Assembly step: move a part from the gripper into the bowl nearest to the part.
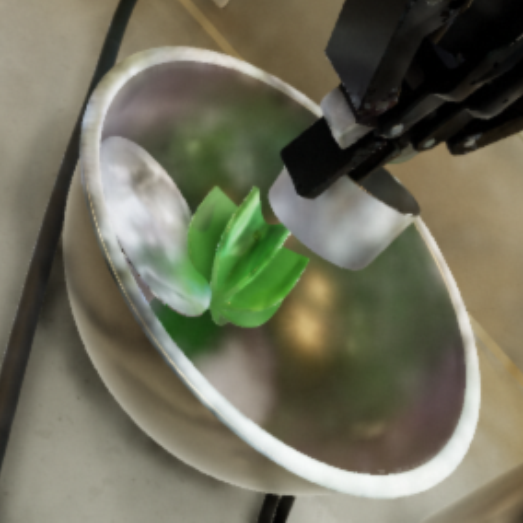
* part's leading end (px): (315, 230)
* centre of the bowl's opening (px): (302, 238)
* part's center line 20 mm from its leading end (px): (346, 190)
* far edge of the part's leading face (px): (330, 220)
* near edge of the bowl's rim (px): (175, 343)
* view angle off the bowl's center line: 58°
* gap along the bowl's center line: 8.3 mm
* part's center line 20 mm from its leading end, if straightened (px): (350, 201)
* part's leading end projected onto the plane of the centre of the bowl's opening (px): (301, 241)
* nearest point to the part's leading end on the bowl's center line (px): (316, 226)
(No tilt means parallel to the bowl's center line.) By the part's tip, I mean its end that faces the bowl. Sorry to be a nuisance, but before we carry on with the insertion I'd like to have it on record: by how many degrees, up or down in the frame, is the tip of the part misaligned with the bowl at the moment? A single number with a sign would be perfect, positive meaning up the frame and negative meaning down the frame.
-11°
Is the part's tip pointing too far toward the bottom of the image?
Yes
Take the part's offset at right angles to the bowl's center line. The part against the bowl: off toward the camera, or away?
toward the camera
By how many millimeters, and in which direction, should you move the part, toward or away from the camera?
2.1 mm away from the camera
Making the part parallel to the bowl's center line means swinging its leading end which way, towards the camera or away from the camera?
away
